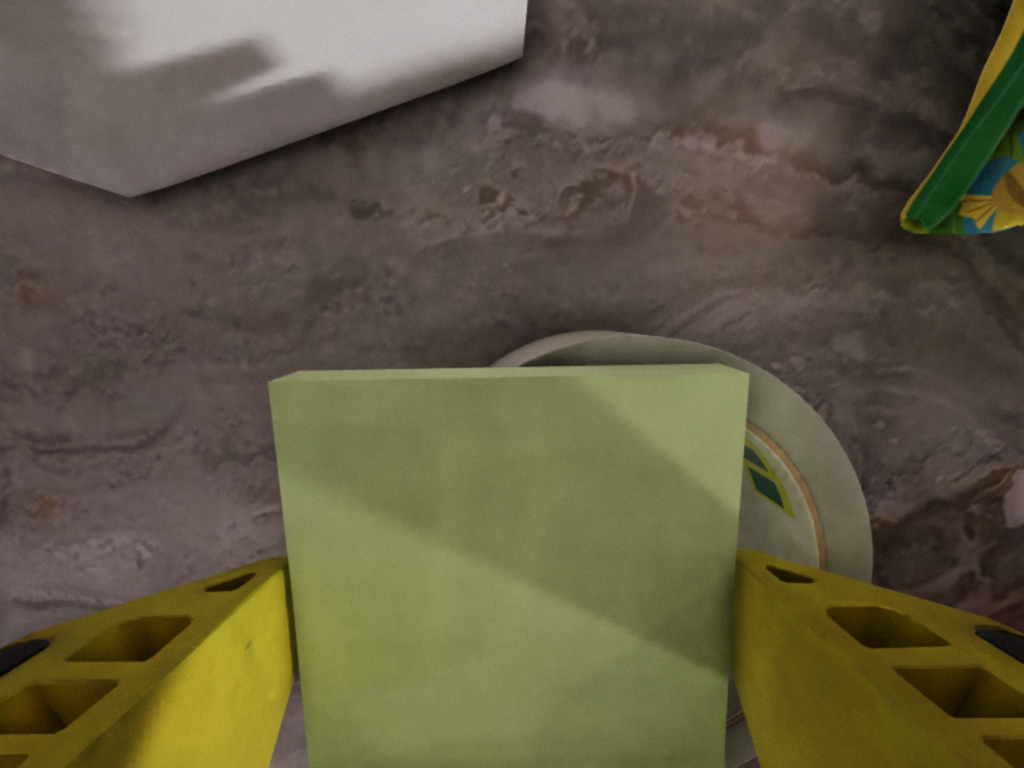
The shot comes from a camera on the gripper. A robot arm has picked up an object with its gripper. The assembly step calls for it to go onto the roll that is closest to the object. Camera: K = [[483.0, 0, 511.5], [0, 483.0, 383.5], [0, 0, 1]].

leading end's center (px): (512, 558)
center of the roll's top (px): (630, 581)
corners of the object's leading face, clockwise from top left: (297, 370), (720, 363), (698, 720), (333, 724)
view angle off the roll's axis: 32.4 degrees
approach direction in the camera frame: [-0.01, -0.13, 0.99]
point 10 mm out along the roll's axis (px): (644, 610)
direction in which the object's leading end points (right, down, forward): [0.00, -0.19, 0.98]
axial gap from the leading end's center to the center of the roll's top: 3.2 mm
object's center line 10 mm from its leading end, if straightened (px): (512, 586)
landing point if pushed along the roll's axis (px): (512, 550)

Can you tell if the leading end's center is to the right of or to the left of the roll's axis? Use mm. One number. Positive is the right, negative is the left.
-21.6

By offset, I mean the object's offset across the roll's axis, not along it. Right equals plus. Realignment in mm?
21.6 mm

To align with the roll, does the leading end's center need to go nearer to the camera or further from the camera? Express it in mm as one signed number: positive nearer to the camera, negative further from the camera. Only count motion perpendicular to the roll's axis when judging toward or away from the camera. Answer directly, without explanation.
-12.4

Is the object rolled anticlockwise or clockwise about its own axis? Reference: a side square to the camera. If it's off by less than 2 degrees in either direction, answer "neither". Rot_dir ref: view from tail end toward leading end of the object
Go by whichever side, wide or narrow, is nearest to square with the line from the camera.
neither

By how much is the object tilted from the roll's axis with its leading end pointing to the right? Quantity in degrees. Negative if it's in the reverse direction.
1.3

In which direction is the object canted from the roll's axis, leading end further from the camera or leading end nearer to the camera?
nearer

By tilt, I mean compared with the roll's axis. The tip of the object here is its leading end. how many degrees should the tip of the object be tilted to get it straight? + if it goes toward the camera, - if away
-2.8°
